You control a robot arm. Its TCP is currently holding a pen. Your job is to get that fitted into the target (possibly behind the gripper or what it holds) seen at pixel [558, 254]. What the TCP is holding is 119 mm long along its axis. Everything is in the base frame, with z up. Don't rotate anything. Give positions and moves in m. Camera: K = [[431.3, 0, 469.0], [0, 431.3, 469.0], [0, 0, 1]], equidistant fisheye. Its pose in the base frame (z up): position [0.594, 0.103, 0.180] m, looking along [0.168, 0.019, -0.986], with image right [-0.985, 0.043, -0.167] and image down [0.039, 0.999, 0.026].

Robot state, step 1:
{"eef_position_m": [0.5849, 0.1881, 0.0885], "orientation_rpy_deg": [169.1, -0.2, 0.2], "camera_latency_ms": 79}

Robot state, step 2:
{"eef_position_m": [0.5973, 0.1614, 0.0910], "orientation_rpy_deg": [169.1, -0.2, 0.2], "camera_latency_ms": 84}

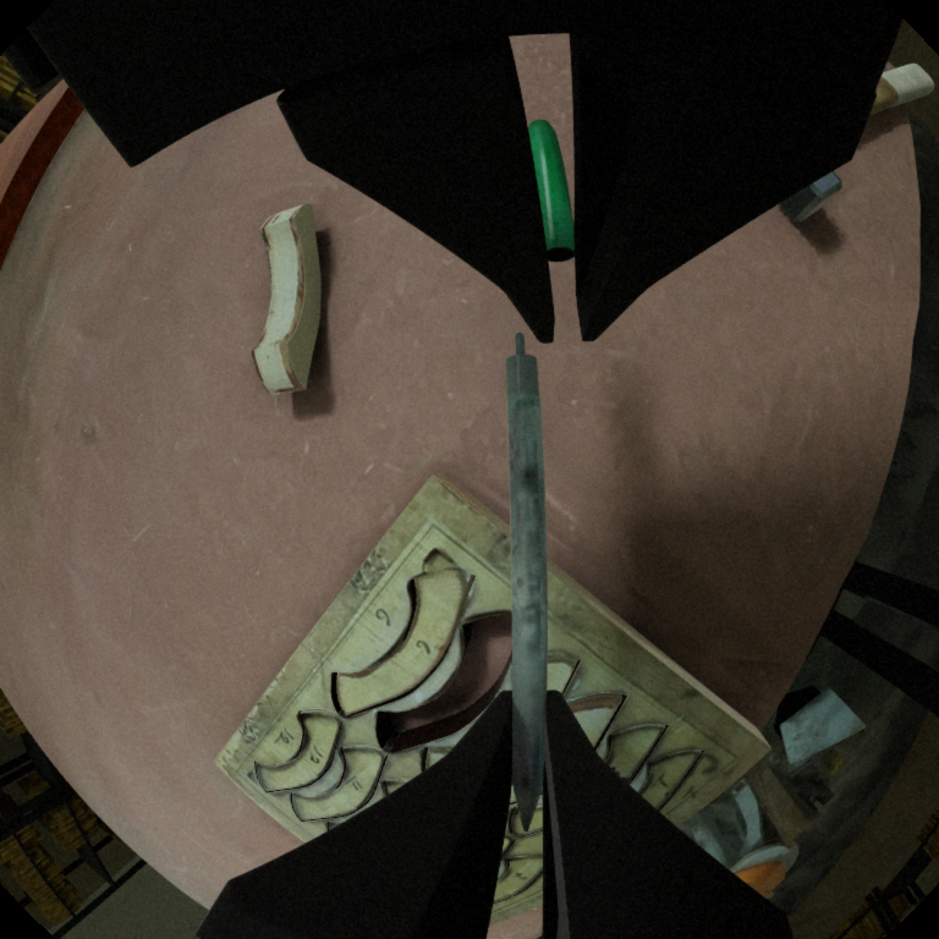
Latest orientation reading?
[169.1, -0.2, 0.2]
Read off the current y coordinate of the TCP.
0.1614
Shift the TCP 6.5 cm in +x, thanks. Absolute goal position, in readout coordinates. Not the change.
[0.6623, 0.1614, 0.0910]
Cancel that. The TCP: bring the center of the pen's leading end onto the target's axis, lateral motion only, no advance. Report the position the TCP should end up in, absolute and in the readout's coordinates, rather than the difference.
[0.5862, 0.1614, 0.0886]
